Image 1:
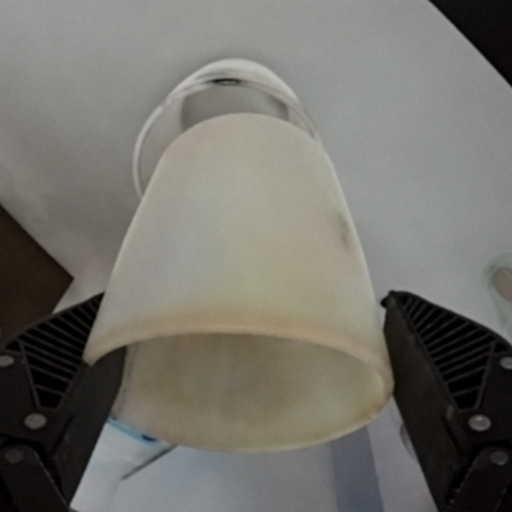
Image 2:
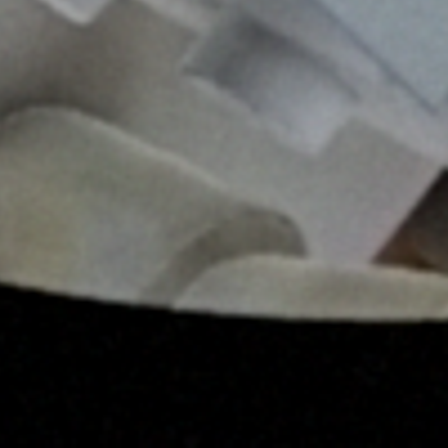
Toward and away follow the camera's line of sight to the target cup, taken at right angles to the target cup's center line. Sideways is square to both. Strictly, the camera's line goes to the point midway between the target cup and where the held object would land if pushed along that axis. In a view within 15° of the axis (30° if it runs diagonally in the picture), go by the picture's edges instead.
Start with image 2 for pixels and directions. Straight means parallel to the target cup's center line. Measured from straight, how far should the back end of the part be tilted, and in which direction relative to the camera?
10.2°, away from the camera
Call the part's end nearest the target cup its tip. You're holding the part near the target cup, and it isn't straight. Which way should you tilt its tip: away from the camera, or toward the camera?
toward
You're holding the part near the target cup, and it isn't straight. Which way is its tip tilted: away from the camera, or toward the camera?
away
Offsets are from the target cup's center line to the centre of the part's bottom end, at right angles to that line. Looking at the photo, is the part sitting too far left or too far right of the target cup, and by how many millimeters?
Too far left, 7.2 mm
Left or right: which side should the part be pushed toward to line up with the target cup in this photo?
right
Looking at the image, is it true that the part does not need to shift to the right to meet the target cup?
No
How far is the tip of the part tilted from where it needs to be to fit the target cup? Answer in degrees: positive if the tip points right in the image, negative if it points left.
-14.0°
